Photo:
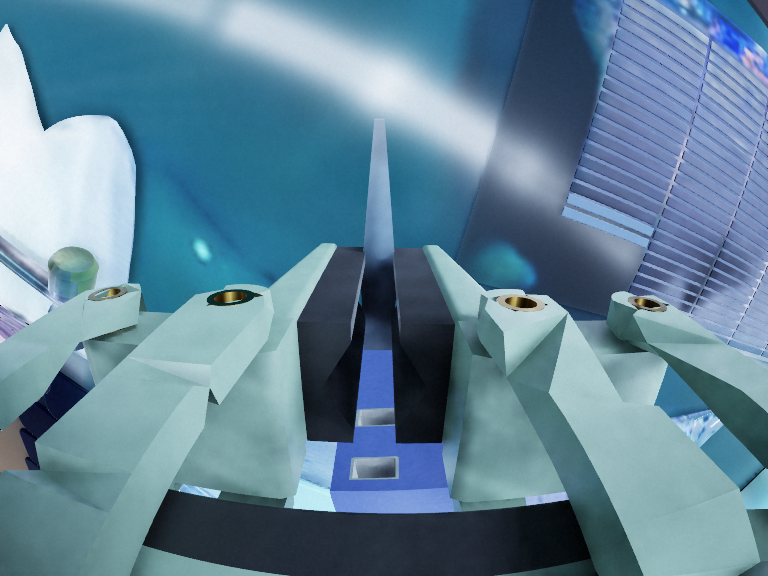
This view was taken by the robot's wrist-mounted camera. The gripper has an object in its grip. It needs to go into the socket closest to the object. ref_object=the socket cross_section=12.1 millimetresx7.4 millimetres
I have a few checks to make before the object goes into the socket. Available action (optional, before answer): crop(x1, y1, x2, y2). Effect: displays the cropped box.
crop(290, 220, 520, 450)
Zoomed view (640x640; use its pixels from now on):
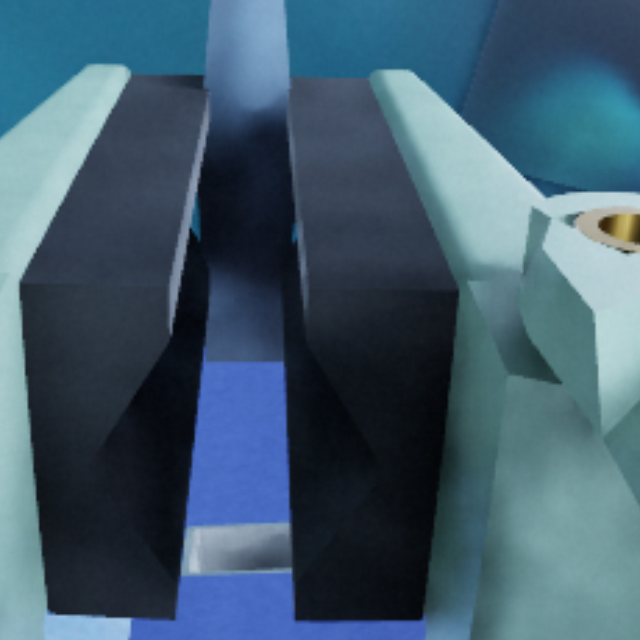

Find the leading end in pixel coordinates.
(246, 351)

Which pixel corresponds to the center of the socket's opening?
(242, 548)

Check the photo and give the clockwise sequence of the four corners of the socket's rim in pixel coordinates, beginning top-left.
(193, 528), (294, 525), (294, 568), (188, 572)

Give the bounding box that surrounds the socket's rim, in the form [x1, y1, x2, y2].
[188, 525, 294, 572]

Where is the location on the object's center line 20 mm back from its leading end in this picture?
(246, 178)

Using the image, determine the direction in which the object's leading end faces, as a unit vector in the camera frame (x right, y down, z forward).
[-0.01, 0.88, 0.47]

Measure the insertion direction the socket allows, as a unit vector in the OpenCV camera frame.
[0.08, 0.90, 0.43]

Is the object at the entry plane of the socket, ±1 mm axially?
no

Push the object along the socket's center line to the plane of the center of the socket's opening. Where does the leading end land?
(266, 545)

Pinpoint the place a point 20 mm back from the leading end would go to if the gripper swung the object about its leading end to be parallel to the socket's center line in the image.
(227, 174)

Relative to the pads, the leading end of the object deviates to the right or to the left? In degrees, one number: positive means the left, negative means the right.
-1

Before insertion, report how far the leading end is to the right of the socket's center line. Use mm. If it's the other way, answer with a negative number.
2.9

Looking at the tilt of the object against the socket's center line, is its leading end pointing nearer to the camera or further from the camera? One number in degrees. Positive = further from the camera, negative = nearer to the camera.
3

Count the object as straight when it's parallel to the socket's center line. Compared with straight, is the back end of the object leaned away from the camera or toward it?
Toward the camera

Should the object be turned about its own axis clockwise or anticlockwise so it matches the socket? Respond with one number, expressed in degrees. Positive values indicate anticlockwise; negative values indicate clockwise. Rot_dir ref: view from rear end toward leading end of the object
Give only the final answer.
-2

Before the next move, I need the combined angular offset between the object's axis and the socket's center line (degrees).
6
